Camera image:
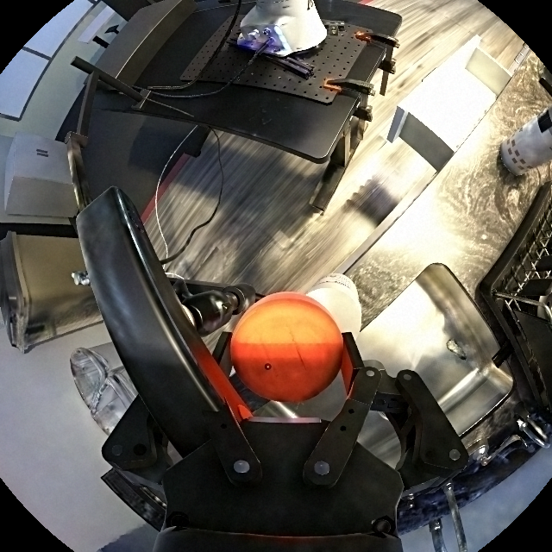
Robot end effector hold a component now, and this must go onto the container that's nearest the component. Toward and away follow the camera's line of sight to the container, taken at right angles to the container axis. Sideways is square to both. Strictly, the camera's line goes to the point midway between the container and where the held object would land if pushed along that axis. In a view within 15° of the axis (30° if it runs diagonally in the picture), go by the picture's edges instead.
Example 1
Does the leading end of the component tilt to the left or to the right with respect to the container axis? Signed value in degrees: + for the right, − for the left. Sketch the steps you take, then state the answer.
Leading end at (287, 339)
30 mm back along its center line: (286, 356)
If it were straight, that would be at (276, 355)
The difference has a component of 9.8 px to the right
At about 1.61 px/mm, that's 9.8 / 1.61 = 6.1 mm
Its tail end leans asin(6.1 / 30) = 12° that way, so its leading end points to the left
So: -12

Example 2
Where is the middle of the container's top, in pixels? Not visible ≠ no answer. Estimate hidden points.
(327, 322)

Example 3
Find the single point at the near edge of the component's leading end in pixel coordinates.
(307, 295)

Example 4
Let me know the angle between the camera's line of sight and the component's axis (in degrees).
21°

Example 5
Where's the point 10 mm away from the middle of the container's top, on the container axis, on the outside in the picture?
(326, 325)

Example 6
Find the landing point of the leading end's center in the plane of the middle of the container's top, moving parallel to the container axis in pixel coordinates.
(301, 319)

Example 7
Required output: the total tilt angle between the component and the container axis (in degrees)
12°

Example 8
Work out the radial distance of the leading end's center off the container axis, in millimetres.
24.6 mm
